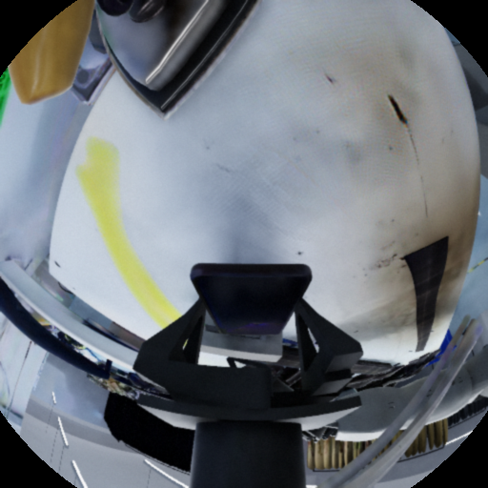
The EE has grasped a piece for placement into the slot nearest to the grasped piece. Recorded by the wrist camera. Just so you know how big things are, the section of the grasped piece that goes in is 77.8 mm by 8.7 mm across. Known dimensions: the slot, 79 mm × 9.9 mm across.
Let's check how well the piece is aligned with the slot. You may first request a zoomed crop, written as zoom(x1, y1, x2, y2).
zoom(130, 140, 350, 360)
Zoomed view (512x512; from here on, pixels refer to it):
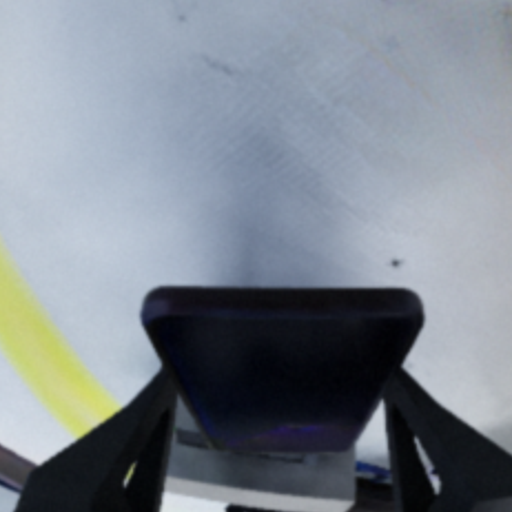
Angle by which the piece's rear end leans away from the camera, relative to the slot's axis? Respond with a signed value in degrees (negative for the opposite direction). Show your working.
If it were straight, the piece would be seen about 25° from end-on
It's seen about 13° from end-on
Its rear end leans 25 - 13 = 12° closer to the camera, so its leading end points farther from the camera
=> -12
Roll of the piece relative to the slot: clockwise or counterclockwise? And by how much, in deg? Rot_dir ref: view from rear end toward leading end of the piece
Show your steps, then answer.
Across its leading end, its midline runs from [217, 445] to [342, 446]
Matched to the slot, that would run from [218, 440] to [342, 451]
So it's rolled about 5° counterclockwise
=> 5° counterclockwise
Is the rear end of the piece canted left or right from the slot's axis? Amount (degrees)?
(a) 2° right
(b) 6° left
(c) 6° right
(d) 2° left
b
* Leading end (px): [280, 447]
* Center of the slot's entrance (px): [241, 447]
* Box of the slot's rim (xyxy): [172, 428, 309, 463]
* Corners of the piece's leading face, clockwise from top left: [218, 438], [342, 439], [343, 454], [217, 452]
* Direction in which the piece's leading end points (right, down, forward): [0.02, 0.62, 0.79]
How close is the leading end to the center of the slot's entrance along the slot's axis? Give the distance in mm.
Can't tell exactly from this far: probably 4 to 33 mm. A closer look would help.
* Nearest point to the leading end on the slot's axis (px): [243, 439]
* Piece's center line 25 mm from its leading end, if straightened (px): [288, 428]
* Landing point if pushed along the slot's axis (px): [277, 454]
